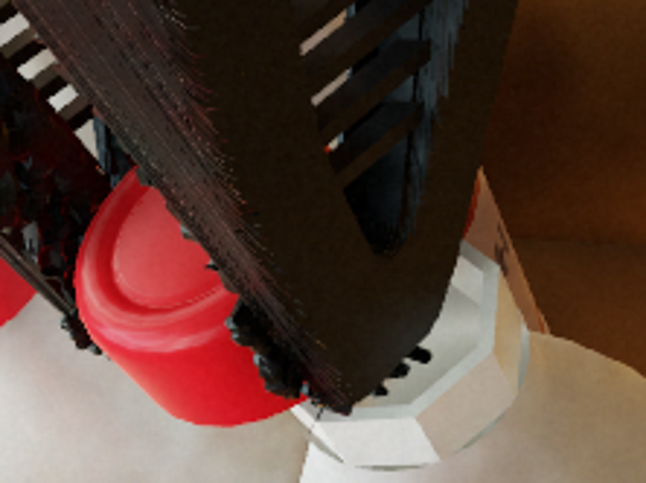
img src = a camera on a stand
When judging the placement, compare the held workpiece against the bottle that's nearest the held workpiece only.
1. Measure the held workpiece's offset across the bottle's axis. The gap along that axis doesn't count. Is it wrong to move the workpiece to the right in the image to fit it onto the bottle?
No

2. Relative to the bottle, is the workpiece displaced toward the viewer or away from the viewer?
Away from the viewer

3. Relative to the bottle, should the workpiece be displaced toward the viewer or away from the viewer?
Toward the viewer

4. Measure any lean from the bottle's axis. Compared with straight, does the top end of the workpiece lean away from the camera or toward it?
away

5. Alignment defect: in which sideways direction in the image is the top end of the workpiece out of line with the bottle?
Left
